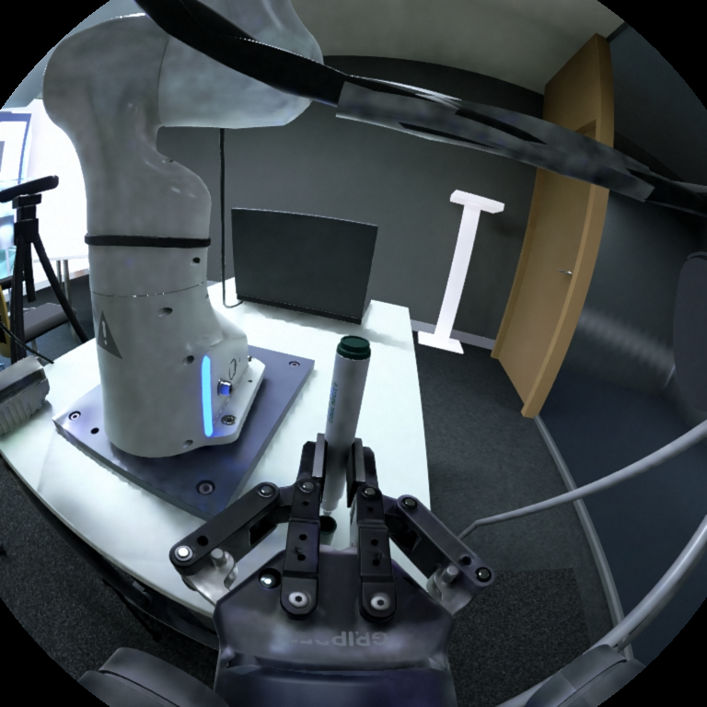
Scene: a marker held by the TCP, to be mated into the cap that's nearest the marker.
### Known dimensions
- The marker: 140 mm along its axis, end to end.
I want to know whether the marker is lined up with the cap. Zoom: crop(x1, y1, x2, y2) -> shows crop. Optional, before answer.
crop(280, 480, 380, 580)
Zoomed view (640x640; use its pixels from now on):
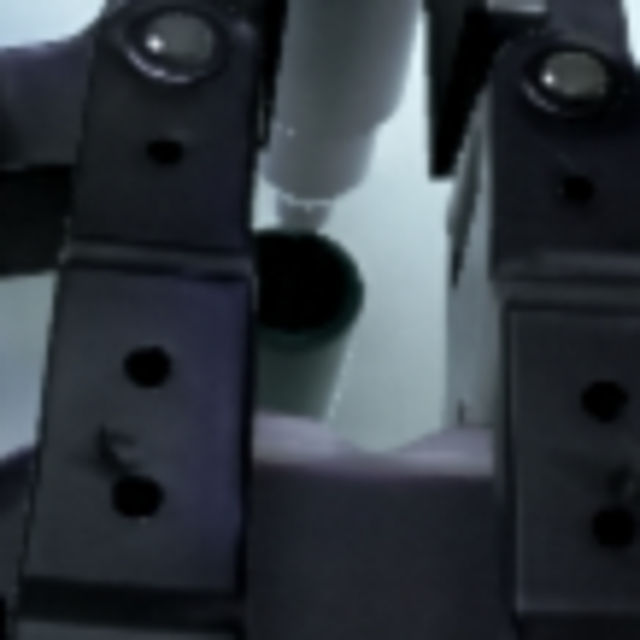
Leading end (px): (299, 226)
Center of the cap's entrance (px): (290, 283)
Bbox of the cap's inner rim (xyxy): [229, 235, 350, 333]
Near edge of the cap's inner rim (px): (281, 332)
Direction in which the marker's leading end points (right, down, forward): [-0.15, 0.90, 0.42]
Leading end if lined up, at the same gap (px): (293, 268)
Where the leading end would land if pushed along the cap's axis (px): (296, 242)

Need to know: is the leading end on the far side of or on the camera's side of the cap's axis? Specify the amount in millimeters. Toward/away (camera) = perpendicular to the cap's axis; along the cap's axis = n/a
Far side, 6.1 mm

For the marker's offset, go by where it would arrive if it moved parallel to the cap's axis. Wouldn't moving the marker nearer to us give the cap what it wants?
Yes

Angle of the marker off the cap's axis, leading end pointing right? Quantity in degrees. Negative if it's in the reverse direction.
1
